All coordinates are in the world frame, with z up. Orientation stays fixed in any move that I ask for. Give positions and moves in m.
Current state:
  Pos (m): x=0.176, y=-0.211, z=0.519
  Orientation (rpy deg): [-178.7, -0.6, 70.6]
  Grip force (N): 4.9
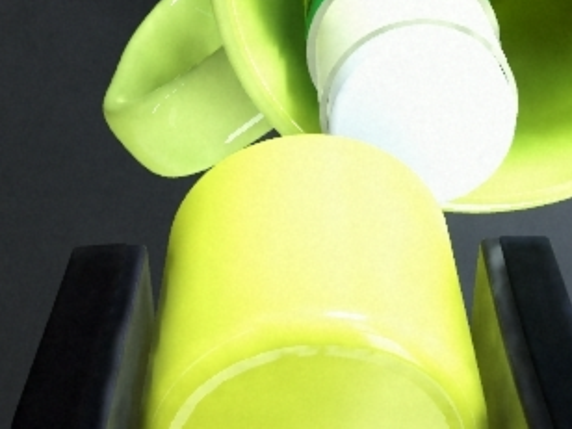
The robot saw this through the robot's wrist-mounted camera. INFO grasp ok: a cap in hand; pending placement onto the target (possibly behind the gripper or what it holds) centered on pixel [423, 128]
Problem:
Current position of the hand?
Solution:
x=0.176, y=-0.211, z=0.519
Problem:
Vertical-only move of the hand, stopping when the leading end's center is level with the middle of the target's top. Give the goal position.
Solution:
x=0.176, y=-0.211, z=0.495
